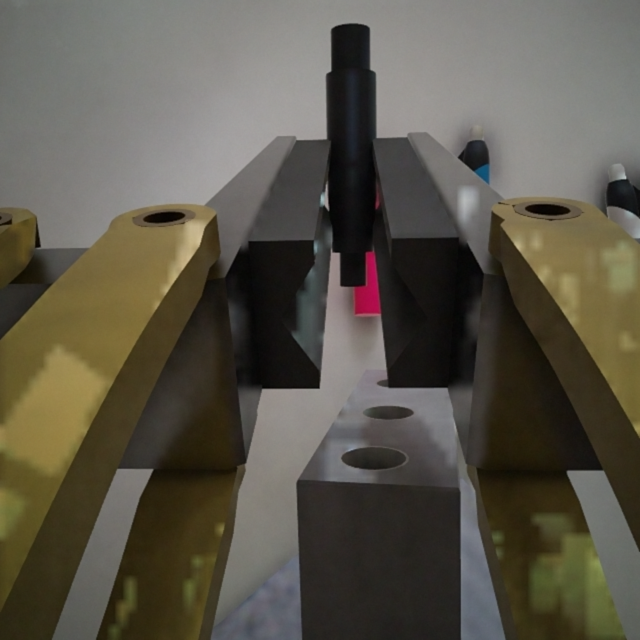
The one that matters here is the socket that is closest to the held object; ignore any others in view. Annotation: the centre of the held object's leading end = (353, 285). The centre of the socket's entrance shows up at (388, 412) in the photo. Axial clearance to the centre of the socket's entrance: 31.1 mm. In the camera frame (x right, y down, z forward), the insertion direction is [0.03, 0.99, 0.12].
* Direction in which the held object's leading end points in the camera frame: [0.02, 0.99, 0.15]
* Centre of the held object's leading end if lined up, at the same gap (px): (385, 283)
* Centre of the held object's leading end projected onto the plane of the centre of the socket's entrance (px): (356, 420)
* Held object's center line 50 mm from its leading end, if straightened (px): (347, 52)

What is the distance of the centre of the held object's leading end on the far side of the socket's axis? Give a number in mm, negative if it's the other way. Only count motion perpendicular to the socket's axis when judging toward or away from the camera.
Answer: -7

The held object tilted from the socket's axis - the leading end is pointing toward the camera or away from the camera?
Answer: Away

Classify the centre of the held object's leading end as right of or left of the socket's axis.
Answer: Left

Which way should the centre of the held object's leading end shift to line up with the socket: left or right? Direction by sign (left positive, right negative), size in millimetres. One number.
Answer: -7
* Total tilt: 2°
